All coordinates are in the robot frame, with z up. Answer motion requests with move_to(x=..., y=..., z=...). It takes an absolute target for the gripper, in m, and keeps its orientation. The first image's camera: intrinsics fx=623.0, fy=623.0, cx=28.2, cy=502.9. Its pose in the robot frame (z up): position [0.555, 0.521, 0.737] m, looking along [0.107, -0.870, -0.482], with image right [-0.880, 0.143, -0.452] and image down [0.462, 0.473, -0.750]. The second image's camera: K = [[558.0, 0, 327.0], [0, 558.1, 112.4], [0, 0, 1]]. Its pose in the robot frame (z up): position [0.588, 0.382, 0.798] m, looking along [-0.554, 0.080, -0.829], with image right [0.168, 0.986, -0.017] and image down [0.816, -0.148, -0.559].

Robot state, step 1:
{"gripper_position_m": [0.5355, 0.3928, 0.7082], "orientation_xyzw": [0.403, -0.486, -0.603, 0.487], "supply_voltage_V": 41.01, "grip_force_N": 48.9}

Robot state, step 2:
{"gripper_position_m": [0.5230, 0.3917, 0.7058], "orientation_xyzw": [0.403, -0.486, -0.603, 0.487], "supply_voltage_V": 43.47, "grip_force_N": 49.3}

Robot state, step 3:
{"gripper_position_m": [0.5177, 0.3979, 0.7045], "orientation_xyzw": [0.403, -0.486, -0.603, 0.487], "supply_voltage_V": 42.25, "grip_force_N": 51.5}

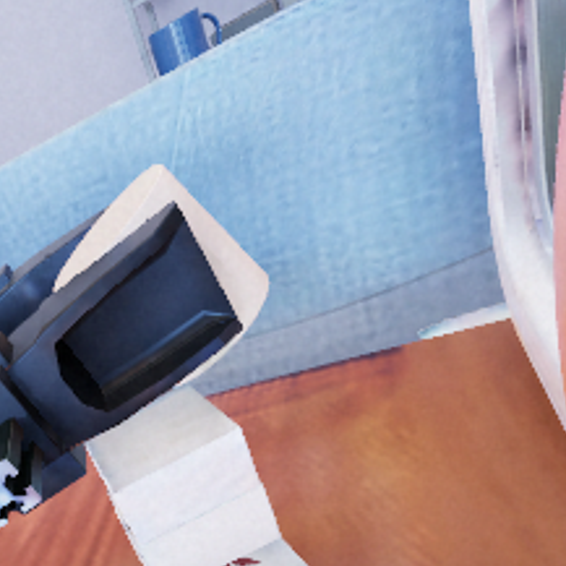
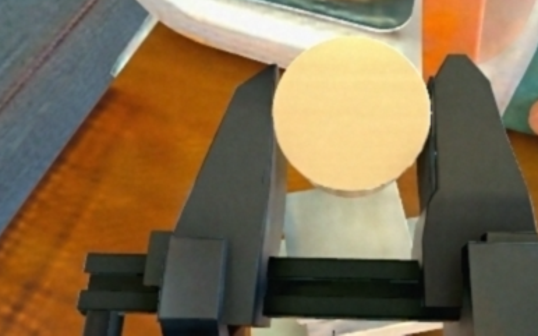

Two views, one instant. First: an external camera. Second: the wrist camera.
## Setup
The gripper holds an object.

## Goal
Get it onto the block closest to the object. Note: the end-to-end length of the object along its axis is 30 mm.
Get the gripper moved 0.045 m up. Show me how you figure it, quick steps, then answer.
Now at [0.5177, 0.3979, 0.7045]
Move by [0.0000, 0.0000, 0.0450]
x: 0.5177 + 0.0000 = 0.5177
y: 0.3979 + 0.0000 = 0.3979
z: 0.7045 + 0.0450 = 0.7495
Answer: move_to(x=0.5177, y=0.3979, z=0.7495)
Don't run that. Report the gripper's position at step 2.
[0.5230, 0.3917, 0.7058]
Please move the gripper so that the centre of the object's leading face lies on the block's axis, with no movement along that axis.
move_to(x=0.5359, y=0.3938, z=0.7045)
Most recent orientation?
[0.403, -0.486, -0.603, 0.487]
